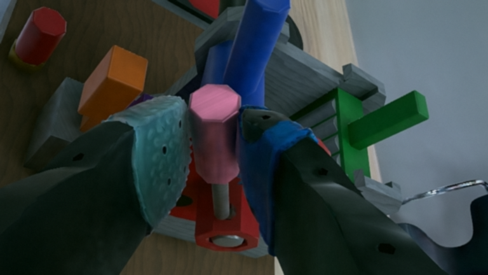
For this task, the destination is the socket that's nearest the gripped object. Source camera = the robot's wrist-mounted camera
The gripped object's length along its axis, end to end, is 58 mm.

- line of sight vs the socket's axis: 22°
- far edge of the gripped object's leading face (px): x=221, y=209
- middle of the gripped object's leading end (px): x=222, y=215
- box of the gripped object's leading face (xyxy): [215, 209, 228, 221]
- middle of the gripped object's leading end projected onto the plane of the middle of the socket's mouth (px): x=222, y=216
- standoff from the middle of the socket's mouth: 0.9 mm
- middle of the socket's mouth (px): x=227, y=211
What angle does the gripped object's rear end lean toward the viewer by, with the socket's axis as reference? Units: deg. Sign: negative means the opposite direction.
-6
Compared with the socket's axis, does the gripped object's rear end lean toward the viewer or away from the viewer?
away
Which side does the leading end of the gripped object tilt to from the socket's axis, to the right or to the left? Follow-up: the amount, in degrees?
1° right
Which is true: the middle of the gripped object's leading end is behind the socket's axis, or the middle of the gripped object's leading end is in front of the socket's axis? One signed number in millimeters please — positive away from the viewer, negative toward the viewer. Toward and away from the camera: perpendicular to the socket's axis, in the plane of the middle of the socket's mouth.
-1.8
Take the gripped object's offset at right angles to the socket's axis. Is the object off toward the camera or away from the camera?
toward the camera
